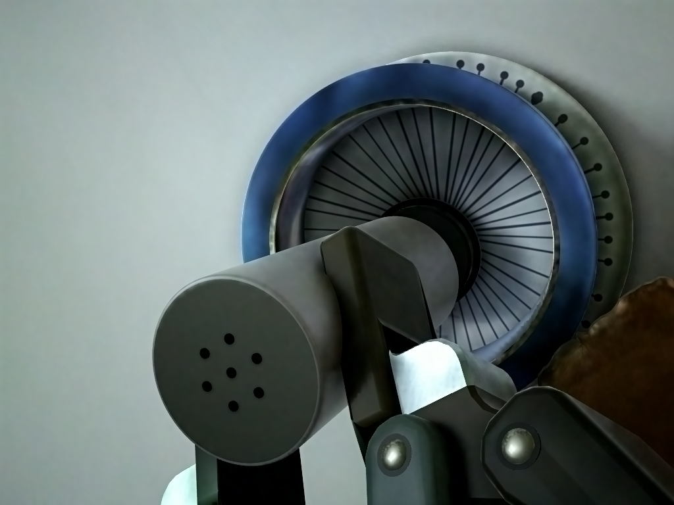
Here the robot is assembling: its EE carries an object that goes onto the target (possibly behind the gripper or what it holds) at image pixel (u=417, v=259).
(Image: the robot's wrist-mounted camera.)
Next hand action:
Tilt the object's tail end 6 degrees right, pivoting on its leading end. Then slide it straight on.
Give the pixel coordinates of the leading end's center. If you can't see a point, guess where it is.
(397, 278)
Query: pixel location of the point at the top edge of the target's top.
(418, 206)
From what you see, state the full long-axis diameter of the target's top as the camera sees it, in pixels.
106 px
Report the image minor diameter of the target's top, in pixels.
100 px
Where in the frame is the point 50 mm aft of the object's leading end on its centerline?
(310, 328)
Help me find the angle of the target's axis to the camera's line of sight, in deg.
15 degrees
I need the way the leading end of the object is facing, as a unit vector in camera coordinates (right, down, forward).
[0.41, -0.16, 0.90]
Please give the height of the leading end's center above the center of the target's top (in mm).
25.3 mm
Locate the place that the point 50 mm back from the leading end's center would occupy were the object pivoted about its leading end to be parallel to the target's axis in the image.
(337, 330)
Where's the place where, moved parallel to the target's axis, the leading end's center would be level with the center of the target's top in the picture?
(417, 261)
